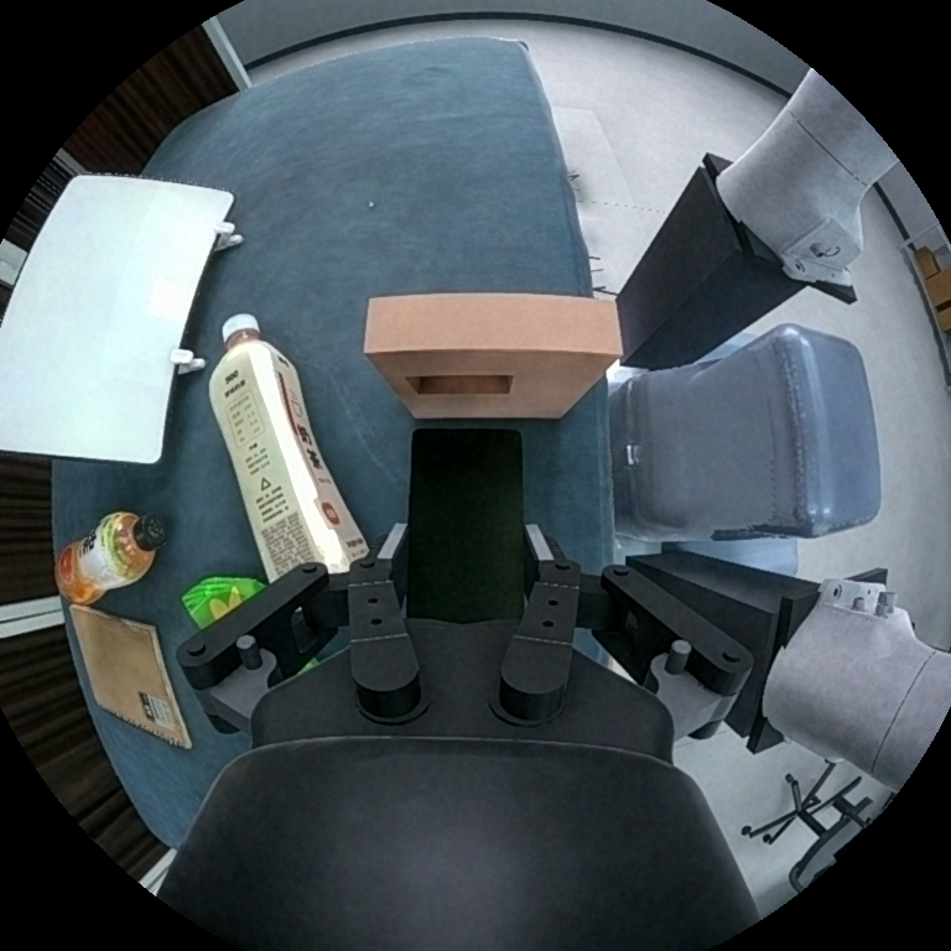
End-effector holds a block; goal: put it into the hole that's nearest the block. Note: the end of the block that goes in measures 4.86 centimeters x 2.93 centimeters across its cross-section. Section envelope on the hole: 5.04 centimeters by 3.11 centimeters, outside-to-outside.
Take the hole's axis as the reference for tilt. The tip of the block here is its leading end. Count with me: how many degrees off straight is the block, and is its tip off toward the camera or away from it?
11.8 degrees, away from the camera.
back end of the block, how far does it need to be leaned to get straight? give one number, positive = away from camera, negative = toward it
+11.8°
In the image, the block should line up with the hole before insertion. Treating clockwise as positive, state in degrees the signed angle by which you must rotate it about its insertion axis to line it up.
-2.9°
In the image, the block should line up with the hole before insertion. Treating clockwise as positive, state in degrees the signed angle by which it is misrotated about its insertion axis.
+2.9°
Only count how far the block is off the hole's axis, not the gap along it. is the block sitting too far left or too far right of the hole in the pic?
too far right
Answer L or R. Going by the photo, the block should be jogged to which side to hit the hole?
L
